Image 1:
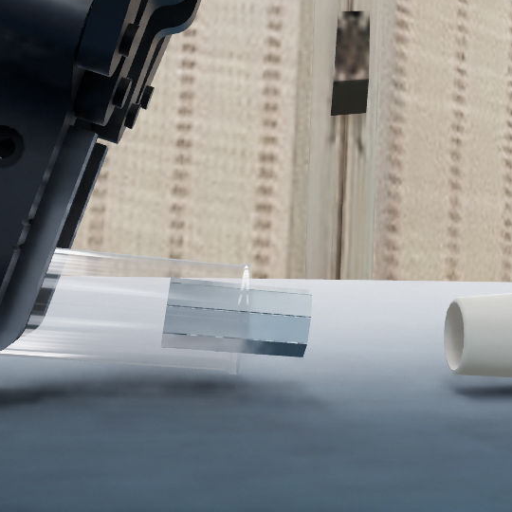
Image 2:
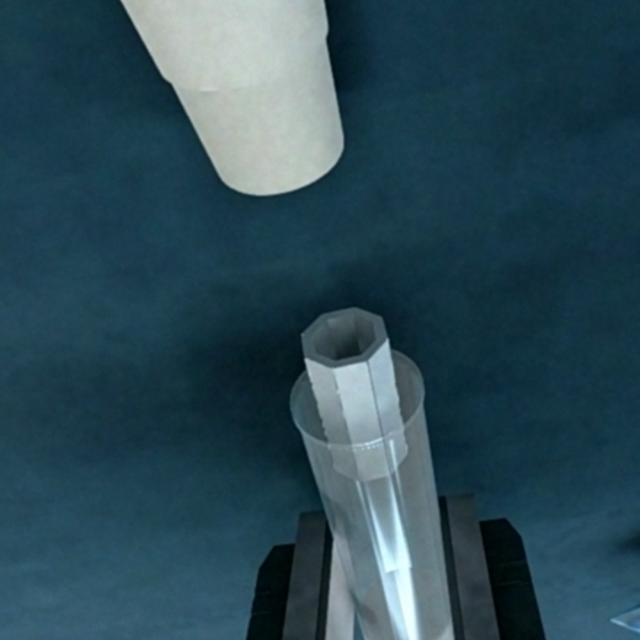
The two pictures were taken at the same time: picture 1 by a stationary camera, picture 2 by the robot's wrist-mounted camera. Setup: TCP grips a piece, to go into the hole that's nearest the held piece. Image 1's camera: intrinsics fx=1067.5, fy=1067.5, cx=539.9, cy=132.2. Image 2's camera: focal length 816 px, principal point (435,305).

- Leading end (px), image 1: (306,323)
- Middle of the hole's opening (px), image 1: (453,335)
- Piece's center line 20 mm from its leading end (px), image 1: (191,314)
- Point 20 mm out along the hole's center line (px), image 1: (350,336)
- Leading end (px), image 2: (344,336)
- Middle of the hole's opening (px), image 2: (282,157)
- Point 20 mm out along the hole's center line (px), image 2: (324,281)
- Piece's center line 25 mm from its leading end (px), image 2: (370,452)
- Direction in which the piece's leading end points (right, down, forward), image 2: [-0.09, -0.75, -0.65]
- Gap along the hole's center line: 28.3 mm
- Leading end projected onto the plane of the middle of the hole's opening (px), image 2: (287,169)
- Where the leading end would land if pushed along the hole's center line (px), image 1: (455,322)

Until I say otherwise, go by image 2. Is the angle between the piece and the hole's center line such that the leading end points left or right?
Right

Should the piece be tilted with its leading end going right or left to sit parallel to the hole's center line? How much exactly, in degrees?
4.4° left

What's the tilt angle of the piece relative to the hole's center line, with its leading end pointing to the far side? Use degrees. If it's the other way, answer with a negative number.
3.8

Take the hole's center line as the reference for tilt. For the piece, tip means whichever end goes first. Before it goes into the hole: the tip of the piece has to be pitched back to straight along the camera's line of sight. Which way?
Toward the lens

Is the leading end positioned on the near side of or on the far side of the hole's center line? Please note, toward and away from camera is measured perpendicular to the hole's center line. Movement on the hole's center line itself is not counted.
Near side

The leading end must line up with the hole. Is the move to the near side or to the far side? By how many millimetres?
2.7 mm to the far side
